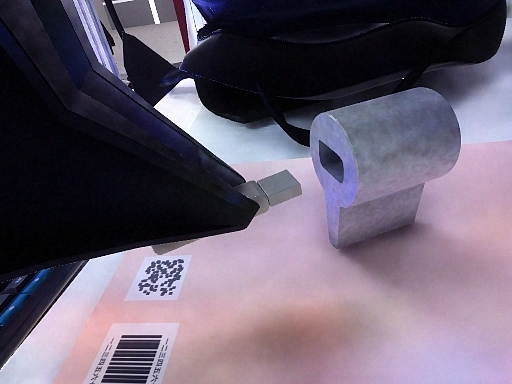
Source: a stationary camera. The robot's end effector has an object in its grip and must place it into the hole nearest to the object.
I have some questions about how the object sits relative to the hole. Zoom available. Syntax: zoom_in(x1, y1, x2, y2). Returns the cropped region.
zoom_in(220, 110, 380, 270)
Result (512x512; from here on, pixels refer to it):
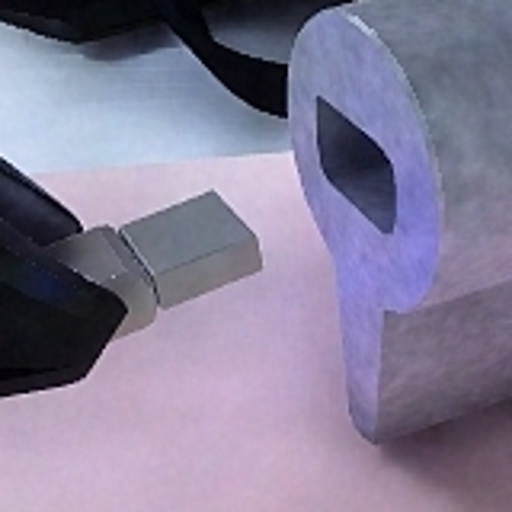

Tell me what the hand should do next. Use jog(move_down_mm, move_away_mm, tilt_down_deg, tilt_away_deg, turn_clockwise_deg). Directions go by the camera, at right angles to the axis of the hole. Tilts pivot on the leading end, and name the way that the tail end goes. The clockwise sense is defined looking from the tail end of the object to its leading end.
jog(-2.9, -3.1, -5, -2, 2)

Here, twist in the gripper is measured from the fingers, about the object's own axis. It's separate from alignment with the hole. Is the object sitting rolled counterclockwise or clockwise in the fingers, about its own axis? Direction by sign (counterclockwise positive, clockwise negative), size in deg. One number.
-0.6
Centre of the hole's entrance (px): x=353, y=165
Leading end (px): x=239, y=227
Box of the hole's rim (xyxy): [315, 95, 396, 234]
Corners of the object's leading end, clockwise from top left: x=213, y=187, x=258, y=235, x=266, y=270, x=221, y=221
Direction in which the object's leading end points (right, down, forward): [0.92, -0.37, 0.14]
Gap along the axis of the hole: 13.4 mm
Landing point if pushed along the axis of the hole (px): x=350, y=194
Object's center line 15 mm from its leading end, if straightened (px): x=109, y=267
